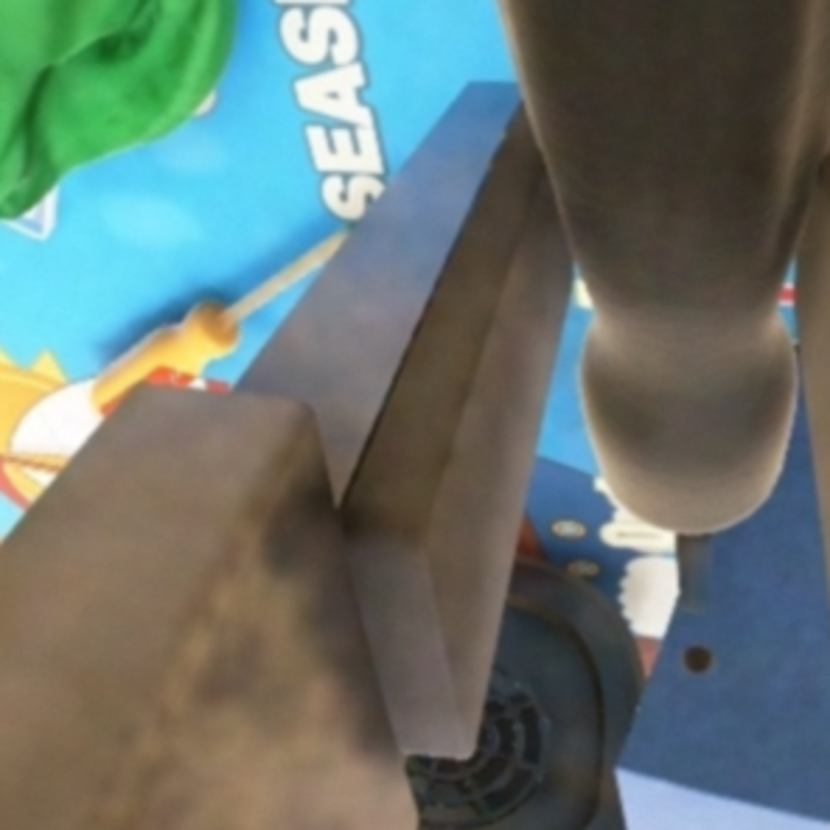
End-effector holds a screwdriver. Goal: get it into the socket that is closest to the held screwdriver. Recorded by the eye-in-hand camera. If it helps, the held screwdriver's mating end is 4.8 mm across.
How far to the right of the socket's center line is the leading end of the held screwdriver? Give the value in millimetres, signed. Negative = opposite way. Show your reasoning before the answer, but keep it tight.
Leading end at (696, 611), socket at (697, 659)
Gap along the axis ≈ 25.1 mm
Pushed straight in, it lands at (694, 667)
Its miss has a component of 3.1 px left
Scale that way ≈ 5.58 px/mm
Offset = 3.1 / 5.58 = 0.6 mm
Answer: -0.6
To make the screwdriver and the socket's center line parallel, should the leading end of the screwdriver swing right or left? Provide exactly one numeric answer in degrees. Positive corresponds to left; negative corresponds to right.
1
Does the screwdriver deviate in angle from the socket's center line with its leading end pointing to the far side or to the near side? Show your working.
Leading end at (696, 611)
50 mm back along its center line: (693, 523)
If it were straight, that would be at (700, 446)
The difference has a component of 72.4 px to the near side
At about 6.84 px/mm, that's 72.4 / 6.84 = 10.6 mm
Its tail end leans asin(10.6 / 50) = 12° that way, so its leading end points to the far side
Answer: Far side
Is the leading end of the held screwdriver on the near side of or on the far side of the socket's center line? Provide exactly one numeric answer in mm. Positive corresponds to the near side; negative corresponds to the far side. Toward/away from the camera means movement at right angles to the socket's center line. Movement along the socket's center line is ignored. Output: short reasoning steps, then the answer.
Leading end at (696, 611), socket at (697, 659)
Gap along the axis ≈ 25.1 mm
Pushed straight in, it lands at (694, 667)
Its miss has a component of 8.0 px to the near side
Scale that way ≈ 4.92 px/mm
Offset = 8.0 / 4.92 = 1.6 mm
Answer: 1.6
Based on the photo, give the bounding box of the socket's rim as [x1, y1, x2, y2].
[683, 646, 712, 672]
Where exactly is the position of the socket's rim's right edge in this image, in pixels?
(713, 659)
